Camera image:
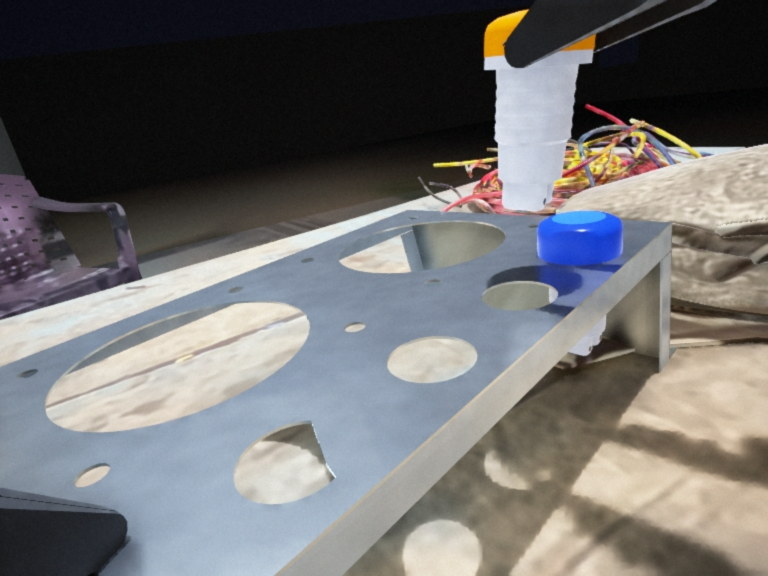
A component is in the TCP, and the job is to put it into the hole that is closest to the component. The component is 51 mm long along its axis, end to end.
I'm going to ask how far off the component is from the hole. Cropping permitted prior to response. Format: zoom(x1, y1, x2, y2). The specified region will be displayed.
zoom(378, 0, 768, 390)
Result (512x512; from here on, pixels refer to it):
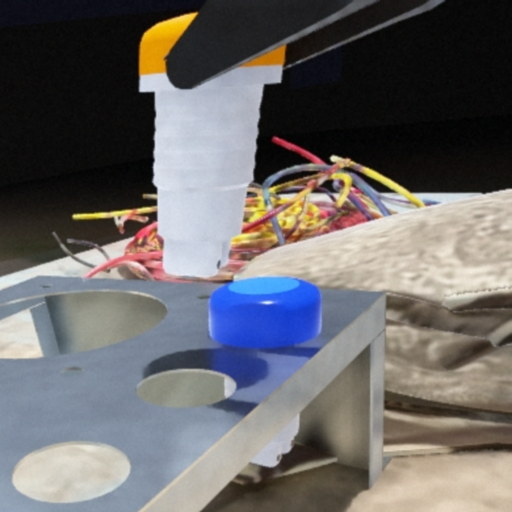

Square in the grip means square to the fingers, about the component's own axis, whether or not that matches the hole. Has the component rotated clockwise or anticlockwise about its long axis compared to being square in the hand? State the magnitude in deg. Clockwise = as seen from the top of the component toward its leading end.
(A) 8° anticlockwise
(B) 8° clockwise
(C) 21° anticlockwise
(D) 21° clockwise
A

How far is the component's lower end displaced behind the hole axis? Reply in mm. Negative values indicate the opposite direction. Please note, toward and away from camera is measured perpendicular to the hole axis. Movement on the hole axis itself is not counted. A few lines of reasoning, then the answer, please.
Leading end at [196, 271], hole at [184, 387]
Gap along the axis ≈ 23.0 mm
Pushed straight in, it lands at [200, 365]
Its miss has a component of 20.5 px away from the viewer
Scale that way ≈ 1.66 px/mm
Offset = 20.5 / 1.66 = 12.3 mm
Answer: 12.3

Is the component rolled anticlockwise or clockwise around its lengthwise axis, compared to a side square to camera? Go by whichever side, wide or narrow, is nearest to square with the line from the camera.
clockwise

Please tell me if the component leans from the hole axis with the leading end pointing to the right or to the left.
left

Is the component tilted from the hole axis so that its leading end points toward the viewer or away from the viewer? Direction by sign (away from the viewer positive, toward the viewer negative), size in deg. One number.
2
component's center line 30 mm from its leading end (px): [205, 128]
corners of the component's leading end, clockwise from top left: [161, 276], [180, 262], [229, 265], [213, 281]
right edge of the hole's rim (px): [236, 384]
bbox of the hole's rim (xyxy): [135, 368, 236, 407]
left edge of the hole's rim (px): [135, 389]
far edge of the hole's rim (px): [184, 368]
